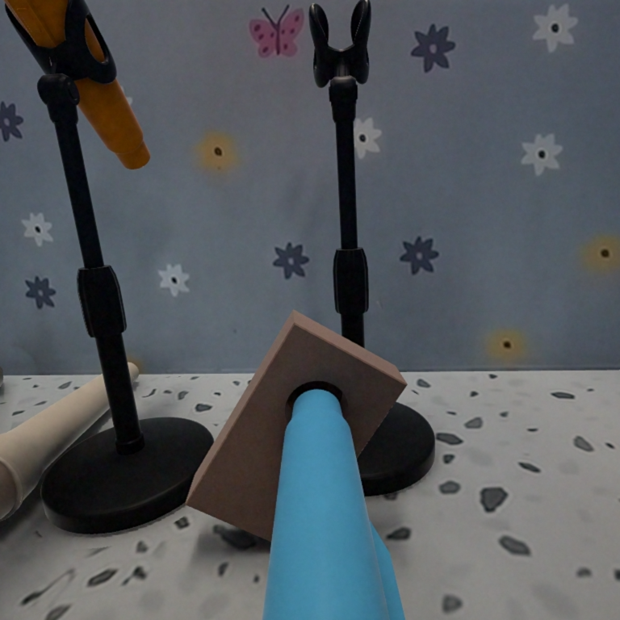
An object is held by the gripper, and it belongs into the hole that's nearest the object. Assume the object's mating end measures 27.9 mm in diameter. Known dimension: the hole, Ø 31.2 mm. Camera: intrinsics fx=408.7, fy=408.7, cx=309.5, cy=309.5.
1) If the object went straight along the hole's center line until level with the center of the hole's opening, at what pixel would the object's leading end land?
[316, 407]

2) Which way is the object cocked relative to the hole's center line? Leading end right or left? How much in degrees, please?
4° right

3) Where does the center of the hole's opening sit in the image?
[316, 410]

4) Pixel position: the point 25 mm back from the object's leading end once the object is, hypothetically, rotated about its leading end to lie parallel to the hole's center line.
[321, 436]

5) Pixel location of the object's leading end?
[316, 408]

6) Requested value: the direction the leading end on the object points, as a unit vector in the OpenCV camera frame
[-0.01, -0.34, 0.94]

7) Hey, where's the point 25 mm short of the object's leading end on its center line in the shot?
[318, 441]

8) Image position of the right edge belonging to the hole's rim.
[348, 405]

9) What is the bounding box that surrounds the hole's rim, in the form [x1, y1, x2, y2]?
[284, 380, 348, 438]

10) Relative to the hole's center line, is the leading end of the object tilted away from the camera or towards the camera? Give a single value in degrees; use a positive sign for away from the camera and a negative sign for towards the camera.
-5

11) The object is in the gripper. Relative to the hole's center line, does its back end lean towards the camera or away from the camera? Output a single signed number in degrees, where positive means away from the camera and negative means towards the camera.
5

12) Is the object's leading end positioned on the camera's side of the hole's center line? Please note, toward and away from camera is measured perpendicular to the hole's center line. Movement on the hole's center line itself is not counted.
Yes

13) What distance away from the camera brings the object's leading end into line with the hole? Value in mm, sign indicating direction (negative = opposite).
1.7

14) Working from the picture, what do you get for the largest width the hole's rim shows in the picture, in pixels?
64

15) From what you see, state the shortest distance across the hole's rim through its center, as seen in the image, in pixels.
57

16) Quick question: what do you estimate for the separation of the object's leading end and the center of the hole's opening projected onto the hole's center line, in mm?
1.2
